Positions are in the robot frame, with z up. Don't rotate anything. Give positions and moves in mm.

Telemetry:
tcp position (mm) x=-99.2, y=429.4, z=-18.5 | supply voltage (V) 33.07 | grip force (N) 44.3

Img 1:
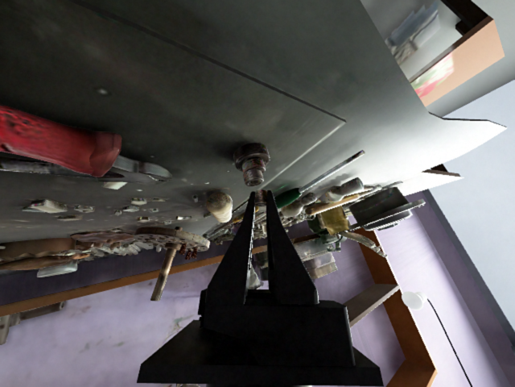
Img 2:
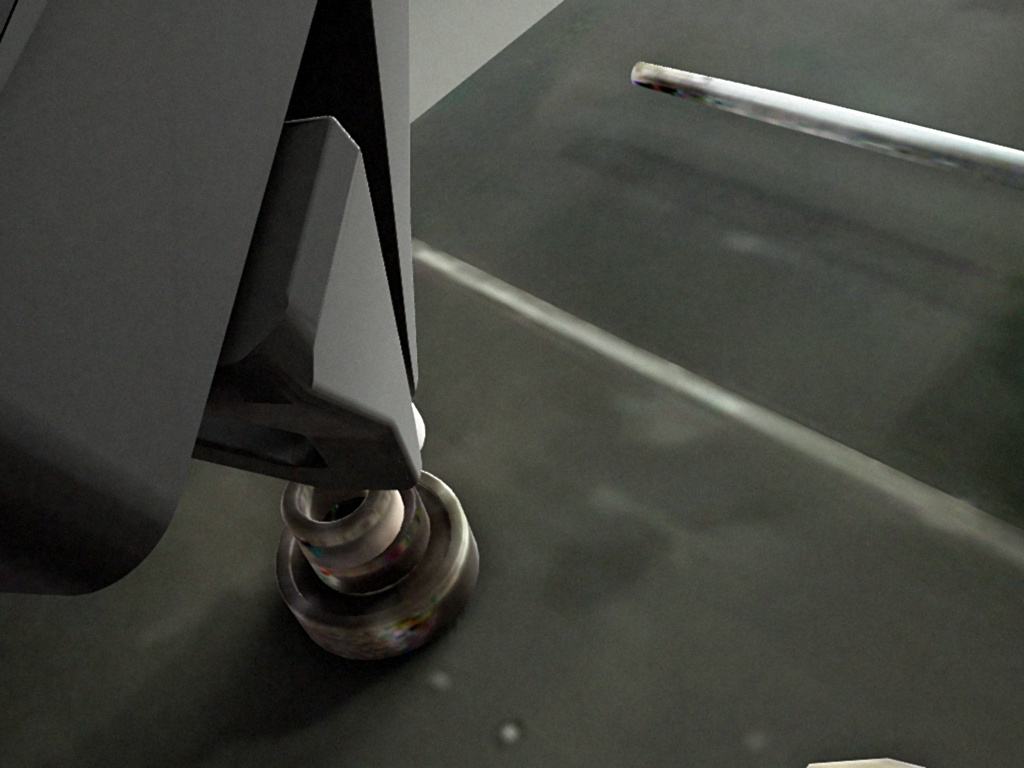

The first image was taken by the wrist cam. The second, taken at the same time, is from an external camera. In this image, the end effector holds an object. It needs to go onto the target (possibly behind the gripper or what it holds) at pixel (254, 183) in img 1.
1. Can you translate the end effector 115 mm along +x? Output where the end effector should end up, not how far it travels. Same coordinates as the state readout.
x=15.8, y=429.4, z=-18.5
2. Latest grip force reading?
44.3 N
